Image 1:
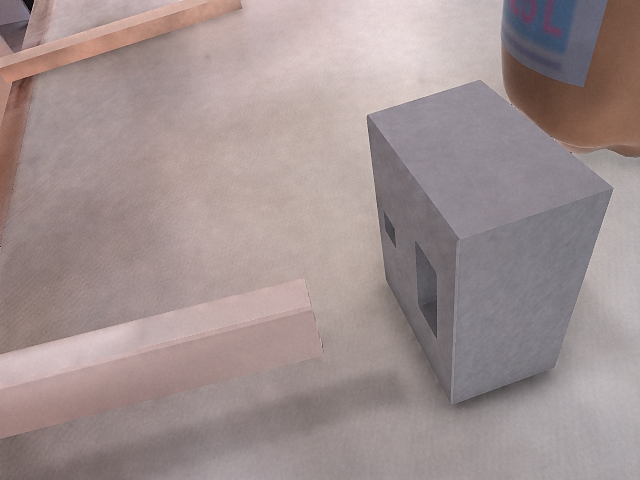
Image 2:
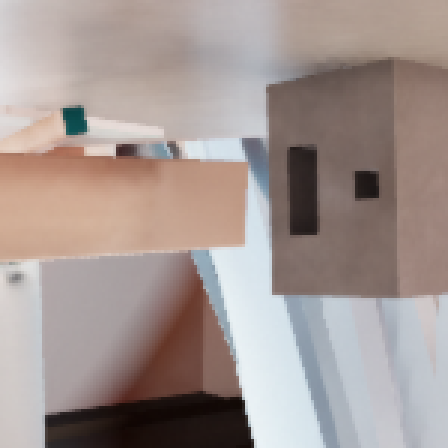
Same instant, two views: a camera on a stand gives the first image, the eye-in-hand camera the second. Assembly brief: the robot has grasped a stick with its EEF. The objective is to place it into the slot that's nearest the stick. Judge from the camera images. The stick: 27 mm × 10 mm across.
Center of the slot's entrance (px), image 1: [426, 291]
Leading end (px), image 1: [314, 318]
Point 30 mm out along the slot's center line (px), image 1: [326, 325]
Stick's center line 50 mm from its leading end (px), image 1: [134, 364]
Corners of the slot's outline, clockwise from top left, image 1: [414, 238], [436, 273], [437, 339], [418, 305]
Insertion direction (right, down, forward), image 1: [0.95, -0.31, 0.08]
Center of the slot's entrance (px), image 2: [302, 190]
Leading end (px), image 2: [235, 203]
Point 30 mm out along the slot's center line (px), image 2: [239, 188]
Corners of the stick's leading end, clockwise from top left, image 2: [225, 160], [248, 161], [245, 246], [222, 243]
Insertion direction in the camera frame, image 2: [0.77, -0.04, 0.64]
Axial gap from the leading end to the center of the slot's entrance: 32 mm
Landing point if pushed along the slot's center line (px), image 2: [303, 204]
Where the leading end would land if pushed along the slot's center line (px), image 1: [425, 280]

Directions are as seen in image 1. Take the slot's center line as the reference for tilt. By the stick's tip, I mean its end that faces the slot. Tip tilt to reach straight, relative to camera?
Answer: 2° away from the camera.

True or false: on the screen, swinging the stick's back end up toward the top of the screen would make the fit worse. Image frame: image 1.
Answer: True

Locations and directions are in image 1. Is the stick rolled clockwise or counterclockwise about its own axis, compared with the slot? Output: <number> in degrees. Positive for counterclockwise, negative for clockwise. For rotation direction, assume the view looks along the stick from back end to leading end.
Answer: -7

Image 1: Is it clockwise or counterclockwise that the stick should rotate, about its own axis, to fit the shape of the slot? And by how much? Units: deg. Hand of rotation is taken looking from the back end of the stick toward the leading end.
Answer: Counterclockwise, 7°

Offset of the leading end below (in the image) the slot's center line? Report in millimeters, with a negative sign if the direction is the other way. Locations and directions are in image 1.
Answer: -3

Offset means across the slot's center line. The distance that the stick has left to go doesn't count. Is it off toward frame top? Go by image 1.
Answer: Yes

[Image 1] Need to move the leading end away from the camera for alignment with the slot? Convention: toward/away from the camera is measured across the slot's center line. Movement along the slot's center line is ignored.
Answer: Yes

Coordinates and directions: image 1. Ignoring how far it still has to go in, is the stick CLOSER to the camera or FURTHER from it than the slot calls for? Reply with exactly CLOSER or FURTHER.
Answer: CLOSER
